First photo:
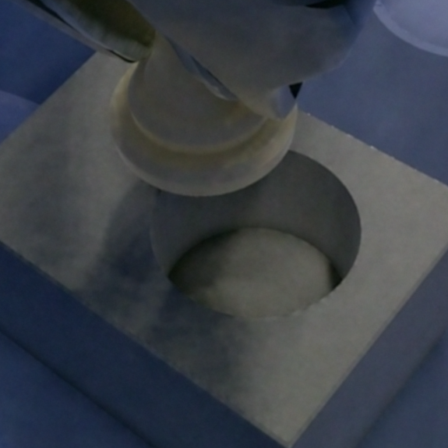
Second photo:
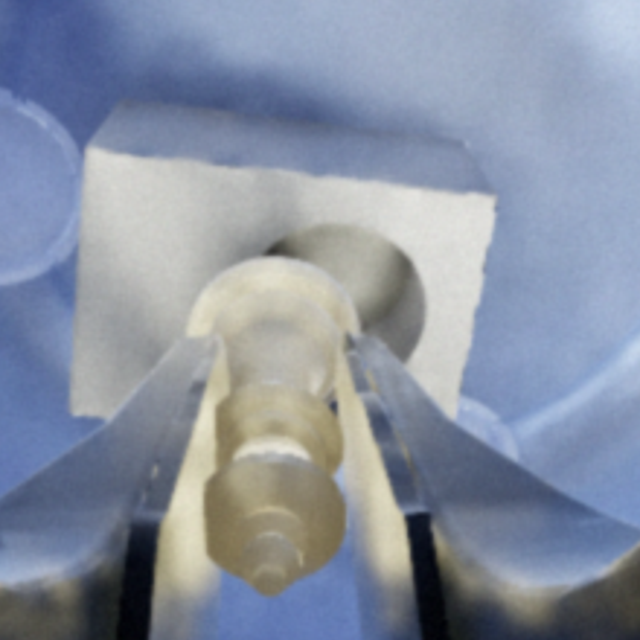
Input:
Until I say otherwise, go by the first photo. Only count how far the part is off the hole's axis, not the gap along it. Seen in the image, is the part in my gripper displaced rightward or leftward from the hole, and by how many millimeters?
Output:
Leftward, 6.9 mm
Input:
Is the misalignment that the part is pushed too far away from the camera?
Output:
Yes
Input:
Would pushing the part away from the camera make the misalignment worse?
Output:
Yes
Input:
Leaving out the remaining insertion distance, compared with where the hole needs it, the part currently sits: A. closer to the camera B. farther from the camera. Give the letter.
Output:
B
